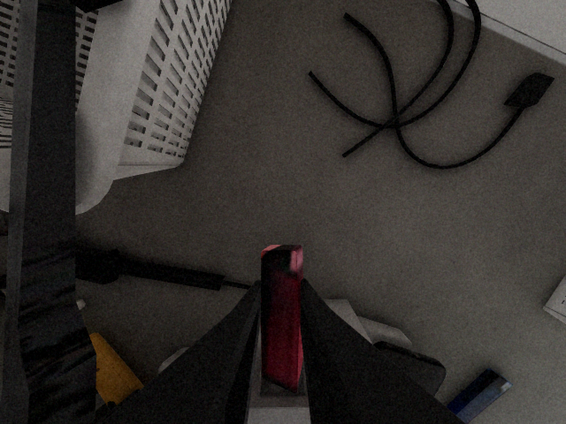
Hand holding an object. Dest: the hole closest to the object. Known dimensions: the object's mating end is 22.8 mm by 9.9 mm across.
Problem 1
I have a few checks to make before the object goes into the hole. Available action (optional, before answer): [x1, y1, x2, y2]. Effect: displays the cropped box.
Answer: [180, 194, 410, 424]
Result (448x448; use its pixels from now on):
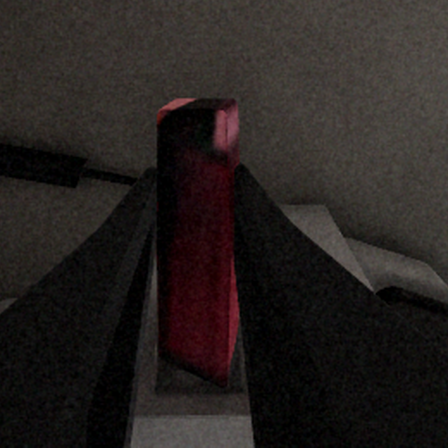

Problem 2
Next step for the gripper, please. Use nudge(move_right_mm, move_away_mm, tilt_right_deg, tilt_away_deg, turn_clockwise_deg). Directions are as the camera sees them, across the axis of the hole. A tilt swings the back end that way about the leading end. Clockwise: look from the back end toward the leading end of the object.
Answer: nudge(0.1, 2.0, 0, 0, -24)

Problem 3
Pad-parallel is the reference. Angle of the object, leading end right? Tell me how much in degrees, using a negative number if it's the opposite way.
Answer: 1

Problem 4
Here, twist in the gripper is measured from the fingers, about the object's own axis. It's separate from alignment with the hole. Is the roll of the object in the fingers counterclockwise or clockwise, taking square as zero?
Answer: clockwise

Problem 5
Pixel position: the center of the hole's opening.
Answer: [198, 366]

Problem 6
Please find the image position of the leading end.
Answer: [197, 360]

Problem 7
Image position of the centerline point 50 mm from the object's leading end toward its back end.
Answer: [196, 209]

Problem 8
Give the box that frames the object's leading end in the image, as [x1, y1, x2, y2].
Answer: [157, 332, 237, 393]

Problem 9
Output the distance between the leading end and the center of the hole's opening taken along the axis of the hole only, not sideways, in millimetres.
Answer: 4.6 mm

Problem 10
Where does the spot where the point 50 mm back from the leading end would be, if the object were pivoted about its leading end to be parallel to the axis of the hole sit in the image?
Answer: [195, 208]

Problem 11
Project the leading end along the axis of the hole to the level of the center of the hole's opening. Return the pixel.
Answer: [198, 373]

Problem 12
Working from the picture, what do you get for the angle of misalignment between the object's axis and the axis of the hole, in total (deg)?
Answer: 0 deg
